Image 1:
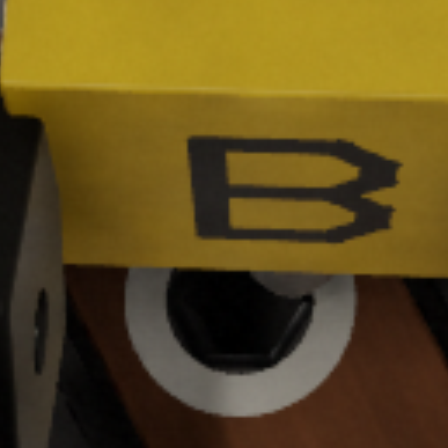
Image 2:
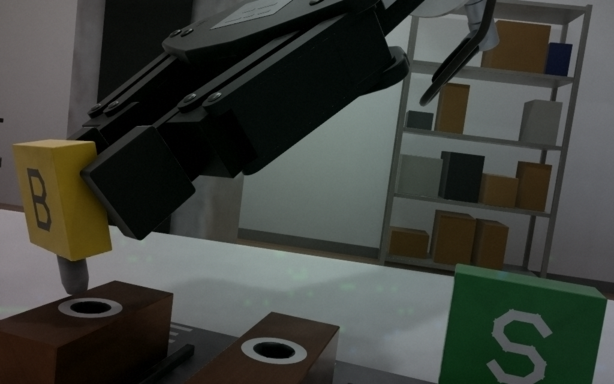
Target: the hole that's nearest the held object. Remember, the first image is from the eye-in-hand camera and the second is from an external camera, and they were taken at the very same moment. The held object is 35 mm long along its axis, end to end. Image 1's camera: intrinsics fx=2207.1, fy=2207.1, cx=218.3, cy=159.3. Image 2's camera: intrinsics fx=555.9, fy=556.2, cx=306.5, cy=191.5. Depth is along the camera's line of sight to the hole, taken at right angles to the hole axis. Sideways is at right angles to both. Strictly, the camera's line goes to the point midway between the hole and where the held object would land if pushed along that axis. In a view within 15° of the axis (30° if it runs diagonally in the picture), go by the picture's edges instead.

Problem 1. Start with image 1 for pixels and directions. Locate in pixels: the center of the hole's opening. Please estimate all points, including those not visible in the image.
(240, 300)

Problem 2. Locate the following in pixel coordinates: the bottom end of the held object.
(292, 261)

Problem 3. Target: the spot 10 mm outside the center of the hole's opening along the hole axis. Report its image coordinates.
(222, 282)

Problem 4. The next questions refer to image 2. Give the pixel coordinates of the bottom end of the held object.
(77, 291)

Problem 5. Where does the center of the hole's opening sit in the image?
(91, 307)

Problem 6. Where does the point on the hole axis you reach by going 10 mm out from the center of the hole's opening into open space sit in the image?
(94, 265)

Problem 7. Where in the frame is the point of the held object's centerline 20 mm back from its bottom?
(62, 208)

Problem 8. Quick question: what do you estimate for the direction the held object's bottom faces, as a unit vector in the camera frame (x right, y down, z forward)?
[0.09, 0.98, 0.20]

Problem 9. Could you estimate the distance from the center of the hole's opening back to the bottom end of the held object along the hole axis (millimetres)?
3.0

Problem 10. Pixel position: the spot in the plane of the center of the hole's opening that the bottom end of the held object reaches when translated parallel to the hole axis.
(76, 304)

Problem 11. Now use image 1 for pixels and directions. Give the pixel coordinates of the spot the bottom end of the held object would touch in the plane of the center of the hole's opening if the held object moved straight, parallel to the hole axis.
(296, 267)

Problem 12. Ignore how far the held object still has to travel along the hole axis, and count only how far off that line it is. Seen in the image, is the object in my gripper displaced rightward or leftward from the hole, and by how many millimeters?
Rightward, 3.4 mm

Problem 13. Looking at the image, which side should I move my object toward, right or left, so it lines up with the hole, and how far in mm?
Left, 3.4 mm

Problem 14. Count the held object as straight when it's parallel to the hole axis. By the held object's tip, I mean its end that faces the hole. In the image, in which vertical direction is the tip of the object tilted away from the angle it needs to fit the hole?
Down

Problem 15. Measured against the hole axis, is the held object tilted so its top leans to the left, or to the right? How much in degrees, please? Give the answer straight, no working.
5° right

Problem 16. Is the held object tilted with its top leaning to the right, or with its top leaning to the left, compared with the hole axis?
right

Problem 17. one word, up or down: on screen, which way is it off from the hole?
up

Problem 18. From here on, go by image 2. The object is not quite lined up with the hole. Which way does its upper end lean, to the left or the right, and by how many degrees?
To the left, 13°
